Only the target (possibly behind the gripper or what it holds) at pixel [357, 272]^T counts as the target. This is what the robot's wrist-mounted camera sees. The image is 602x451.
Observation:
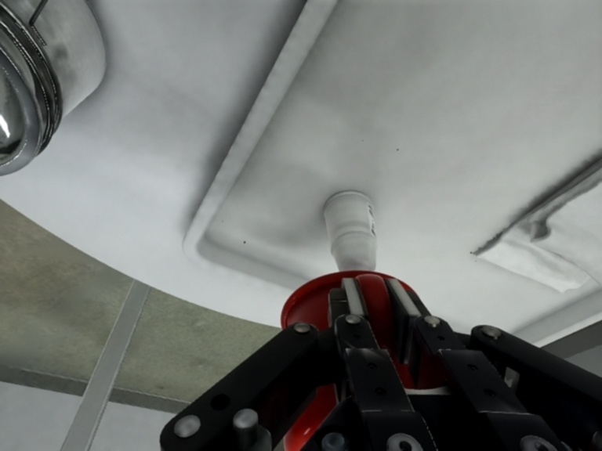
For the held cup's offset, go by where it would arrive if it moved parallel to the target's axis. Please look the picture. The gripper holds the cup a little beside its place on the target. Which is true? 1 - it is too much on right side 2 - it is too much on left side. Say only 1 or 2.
2
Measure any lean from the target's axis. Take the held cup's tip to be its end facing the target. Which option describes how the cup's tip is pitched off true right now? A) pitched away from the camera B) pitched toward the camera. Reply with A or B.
A
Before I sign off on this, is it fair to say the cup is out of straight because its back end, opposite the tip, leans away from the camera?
No
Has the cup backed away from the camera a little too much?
No
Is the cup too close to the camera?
Yes.
